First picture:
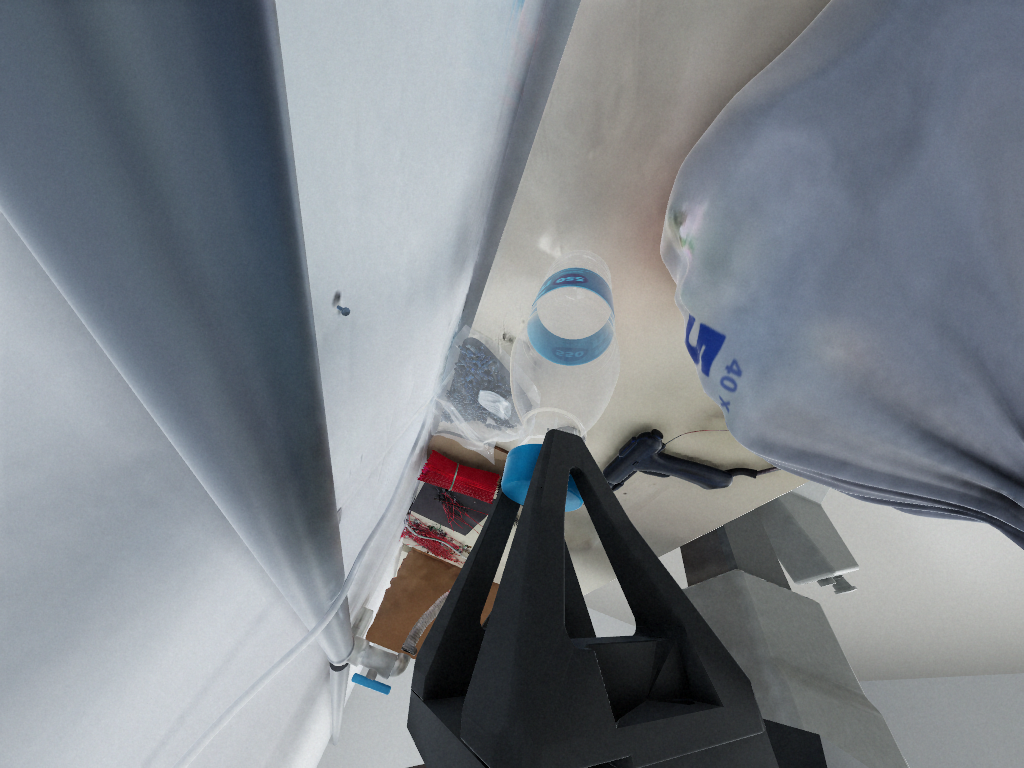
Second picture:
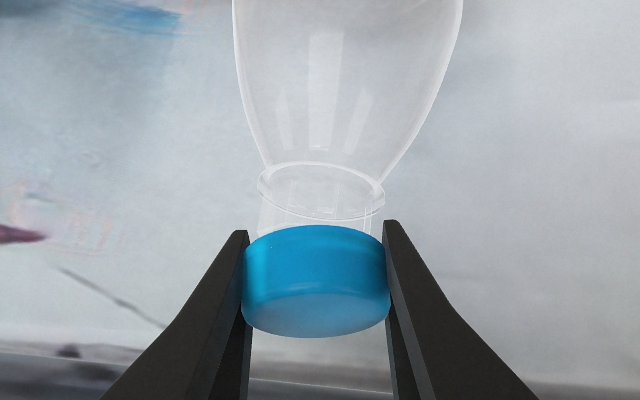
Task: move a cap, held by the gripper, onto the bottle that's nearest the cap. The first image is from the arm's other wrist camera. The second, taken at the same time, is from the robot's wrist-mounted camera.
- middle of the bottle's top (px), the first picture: (547, 456)
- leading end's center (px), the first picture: (546, 463)
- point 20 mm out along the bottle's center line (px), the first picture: (540, 499)
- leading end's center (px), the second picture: (314, 257)
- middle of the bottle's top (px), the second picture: (313, 244)
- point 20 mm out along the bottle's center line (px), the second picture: (301, 331)
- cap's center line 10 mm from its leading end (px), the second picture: (315, 299)
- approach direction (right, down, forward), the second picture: [0.13, -0.91, 0.40]
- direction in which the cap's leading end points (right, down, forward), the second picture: [-0.03, -0.85, 0.52]
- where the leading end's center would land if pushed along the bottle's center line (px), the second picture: (316, 244)
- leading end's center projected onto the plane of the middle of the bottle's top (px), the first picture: (547, 457)
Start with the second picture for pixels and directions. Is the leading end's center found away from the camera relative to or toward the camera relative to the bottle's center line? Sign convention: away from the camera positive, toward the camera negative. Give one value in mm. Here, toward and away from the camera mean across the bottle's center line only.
-0.2
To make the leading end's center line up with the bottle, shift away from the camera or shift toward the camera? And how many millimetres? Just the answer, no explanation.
away, 0.2 mm
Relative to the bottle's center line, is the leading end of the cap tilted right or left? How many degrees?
left, 9°
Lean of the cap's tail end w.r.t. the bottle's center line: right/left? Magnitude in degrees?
right, 9°
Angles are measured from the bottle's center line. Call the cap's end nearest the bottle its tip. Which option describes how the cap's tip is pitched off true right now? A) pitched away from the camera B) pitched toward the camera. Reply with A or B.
A
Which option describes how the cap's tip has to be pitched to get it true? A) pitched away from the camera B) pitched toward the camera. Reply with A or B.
B
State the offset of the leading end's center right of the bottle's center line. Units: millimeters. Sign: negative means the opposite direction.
0.6
